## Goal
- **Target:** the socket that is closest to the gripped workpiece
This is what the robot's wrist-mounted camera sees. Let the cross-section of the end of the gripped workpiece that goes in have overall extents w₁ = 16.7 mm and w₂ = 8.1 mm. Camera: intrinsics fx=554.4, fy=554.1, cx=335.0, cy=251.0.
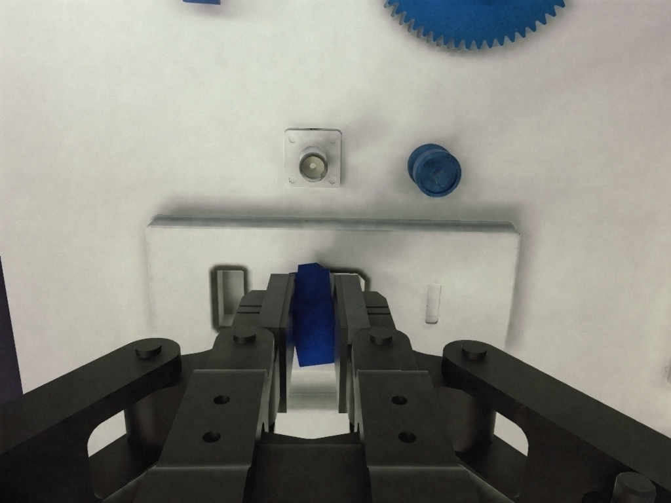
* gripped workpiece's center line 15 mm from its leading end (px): [314, 312]
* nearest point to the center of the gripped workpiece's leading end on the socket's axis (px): [347, 306]

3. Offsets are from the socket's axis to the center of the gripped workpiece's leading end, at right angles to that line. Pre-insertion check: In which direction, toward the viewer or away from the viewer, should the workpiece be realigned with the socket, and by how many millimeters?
Away from the viewer, 7.6 mm
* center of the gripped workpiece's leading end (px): [314, 286]

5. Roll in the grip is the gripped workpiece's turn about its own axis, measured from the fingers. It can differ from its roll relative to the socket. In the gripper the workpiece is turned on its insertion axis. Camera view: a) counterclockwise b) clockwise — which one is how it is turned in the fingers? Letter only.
a
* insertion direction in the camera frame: [-0.03, -0.32, 0.95]

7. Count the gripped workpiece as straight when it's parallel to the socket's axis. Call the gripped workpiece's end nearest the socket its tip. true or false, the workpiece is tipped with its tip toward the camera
true
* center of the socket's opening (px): [346, 302]

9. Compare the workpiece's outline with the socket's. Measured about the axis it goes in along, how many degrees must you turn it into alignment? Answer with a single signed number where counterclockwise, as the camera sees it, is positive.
-10 degrees

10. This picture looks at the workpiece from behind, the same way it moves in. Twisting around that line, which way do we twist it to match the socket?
Clockwise.
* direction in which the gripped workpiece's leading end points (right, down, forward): [-0.04, -0.46, 0.89]
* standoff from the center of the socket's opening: 3.3 mm
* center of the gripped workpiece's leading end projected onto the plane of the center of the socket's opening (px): [314, 282]

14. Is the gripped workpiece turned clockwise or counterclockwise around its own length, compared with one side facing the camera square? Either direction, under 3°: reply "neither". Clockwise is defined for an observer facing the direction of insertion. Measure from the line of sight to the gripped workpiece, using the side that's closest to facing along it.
counterclockwise
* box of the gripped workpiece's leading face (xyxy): [297, 262, 329, 309]
